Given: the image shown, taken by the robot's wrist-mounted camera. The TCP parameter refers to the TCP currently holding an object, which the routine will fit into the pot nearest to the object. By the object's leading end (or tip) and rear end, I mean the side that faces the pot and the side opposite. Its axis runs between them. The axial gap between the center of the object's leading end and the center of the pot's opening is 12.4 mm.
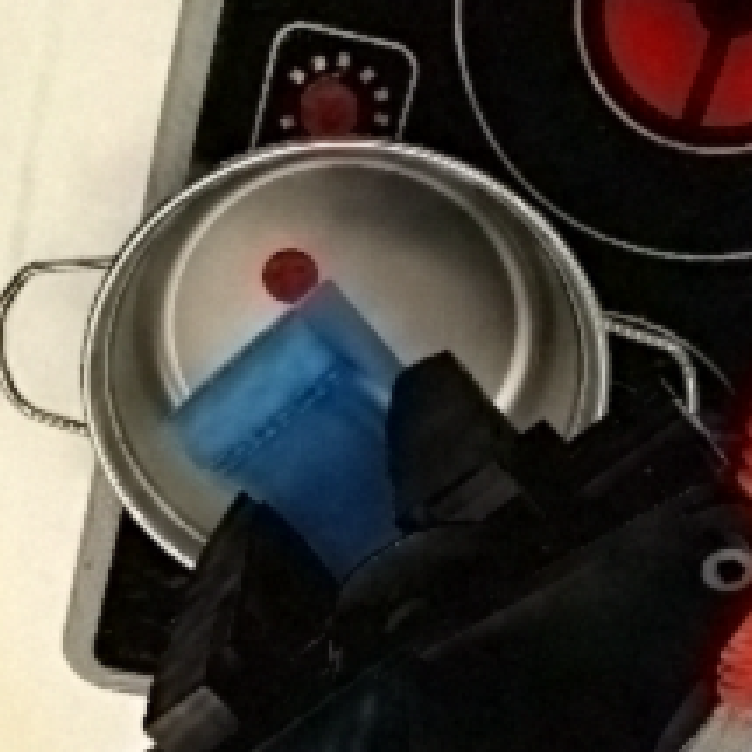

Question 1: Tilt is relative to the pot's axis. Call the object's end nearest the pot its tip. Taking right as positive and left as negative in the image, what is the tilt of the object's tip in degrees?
8°

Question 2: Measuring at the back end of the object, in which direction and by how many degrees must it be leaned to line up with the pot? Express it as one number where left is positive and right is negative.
-8°

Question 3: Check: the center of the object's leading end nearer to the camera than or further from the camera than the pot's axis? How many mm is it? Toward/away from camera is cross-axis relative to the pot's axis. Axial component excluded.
Further, 6 mm

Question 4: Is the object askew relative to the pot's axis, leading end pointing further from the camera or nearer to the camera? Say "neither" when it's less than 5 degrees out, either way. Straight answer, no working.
Further

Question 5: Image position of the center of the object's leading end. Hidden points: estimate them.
(380, 457)

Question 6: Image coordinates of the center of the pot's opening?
(345, 395)

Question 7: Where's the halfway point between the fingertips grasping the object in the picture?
(373, 465)

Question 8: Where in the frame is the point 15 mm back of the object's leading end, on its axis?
(369, 490)

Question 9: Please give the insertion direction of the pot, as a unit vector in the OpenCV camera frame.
[0.01, -0.31, 0.95]

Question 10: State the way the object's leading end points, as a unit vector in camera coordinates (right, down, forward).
[0.16, -0.14, 0.98]

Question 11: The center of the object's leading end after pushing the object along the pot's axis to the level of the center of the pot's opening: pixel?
(378, 423)
